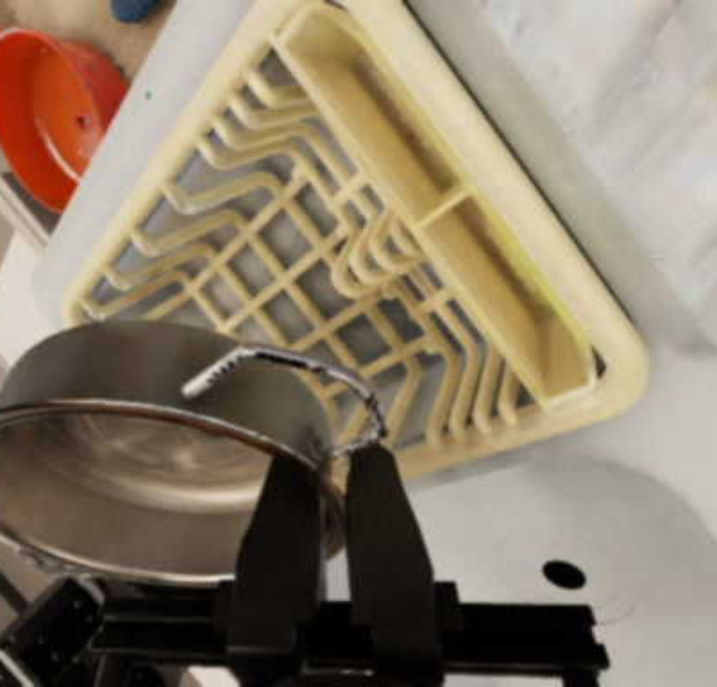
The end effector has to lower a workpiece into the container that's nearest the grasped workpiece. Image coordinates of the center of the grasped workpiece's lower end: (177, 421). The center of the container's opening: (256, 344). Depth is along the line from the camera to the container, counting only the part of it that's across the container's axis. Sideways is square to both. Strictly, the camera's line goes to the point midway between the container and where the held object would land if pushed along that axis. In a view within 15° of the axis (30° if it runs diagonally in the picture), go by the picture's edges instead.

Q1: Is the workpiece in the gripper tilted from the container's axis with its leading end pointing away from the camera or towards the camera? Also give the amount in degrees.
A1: away, 6°
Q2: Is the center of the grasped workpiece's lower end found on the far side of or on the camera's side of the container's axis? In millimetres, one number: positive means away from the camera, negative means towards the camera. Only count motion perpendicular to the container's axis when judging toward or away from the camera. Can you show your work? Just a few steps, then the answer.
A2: Leading end at (177, 421), container at (256, 344)
Gap along the axis ≈ 36.9 mm
Pushed straight in, it lands at (246, 359)
Its miss has a component of 17.1 px away from the camera
Scale that way ≈ 2.0 px/mm
Offset = 17.1 / 2.0 = 8.6 mm
Answer: 8.6
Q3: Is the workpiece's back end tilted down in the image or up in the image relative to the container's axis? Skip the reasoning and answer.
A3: down
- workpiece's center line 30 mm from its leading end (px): (152, 520)
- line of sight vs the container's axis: 46°
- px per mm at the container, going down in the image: 3.0
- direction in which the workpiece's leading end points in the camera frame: [0.05, -0.73, 0.68]
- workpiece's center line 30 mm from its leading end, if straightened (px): (98, 491)
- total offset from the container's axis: 8.7 mm
